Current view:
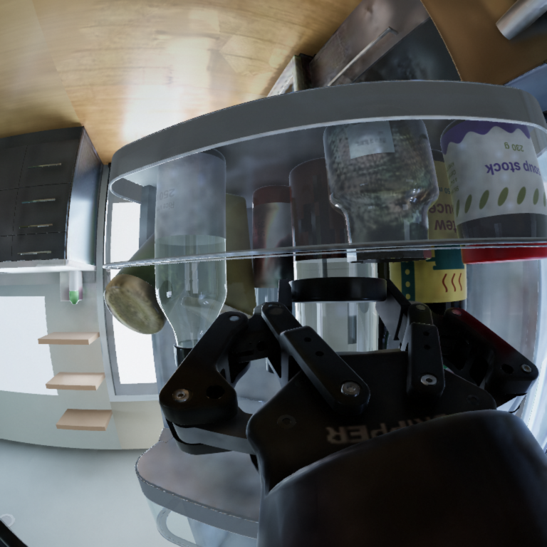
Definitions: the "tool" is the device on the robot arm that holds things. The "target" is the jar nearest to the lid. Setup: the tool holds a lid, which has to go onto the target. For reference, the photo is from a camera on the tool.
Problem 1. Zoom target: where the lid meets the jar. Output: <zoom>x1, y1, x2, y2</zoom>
<zoom>200, 90, 530, 420</zoom>
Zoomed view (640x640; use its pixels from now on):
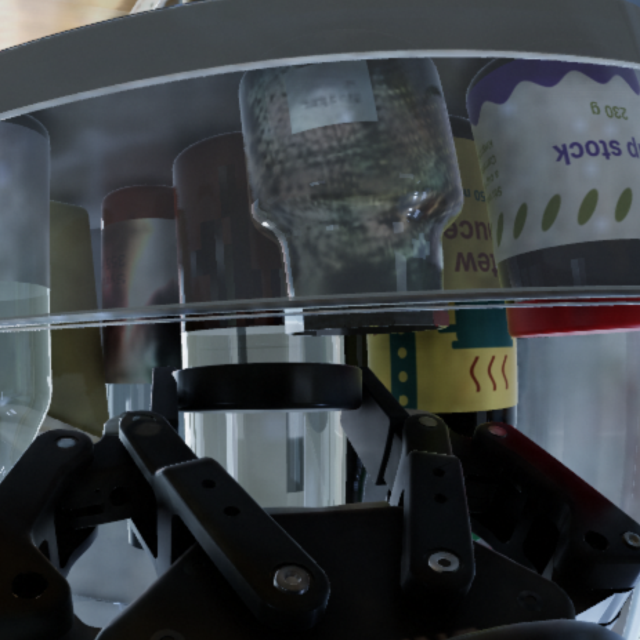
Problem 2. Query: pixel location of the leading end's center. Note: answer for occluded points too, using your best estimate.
[266, 372]
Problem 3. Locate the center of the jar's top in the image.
[366, 331]
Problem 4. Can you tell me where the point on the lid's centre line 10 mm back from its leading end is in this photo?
[266, 405]
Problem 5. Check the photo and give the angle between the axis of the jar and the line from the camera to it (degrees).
87 deg
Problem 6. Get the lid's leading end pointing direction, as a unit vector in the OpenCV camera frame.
[0.01, -0.99, 0.12]
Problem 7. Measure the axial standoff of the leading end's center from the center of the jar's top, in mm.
11.8 mm
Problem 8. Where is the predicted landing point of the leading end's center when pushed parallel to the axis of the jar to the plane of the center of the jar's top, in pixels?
[265, 334]
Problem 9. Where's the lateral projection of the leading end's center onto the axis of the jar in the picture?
[368, 369]
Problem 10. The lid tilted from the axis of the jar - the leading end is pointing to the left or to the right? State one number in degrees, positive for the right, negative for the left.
0
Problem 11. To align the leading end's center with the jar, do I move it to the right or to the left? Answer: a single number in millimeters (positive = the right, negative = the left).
32.0
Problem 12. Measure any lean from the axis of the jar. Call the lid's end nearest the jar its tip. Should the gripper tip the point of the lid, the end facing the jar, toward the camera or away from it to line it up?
Toward the camera
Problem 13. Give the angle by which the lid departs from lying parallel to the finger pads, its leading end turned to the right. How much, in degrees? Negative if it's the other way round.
0
